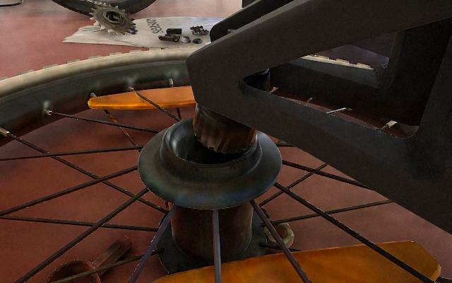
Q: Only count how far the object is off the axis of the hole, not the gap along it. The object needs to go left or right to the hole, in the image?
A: Left

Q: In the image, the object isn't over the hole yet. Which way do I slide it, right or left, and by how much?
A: Left, 4.9 mm

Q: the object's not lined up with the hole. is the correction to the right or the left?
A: to the left

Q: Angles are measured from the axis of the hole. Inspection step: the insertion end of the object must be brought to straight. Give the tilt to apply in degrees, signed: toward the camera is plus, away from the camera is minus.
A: 10°

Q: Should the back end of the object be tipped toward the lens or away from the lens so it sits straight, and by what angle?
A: Away from the lens, 10°

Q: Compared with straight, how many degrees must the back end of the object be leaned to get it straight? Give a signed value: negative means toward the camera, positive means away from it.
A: +10°

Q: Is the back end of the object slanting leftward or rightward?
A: It slants rightward.

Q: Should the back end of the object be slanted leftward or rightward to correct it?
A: It should be slanted leftward.

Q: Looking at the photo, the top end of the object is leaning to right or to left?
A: right

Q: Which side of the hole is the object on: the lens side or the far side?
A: the lens side

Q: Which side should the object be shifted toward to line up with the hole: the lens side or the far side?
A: the far side

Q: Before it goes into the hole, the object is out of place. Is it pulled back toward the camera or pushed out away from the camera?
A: Pulled back
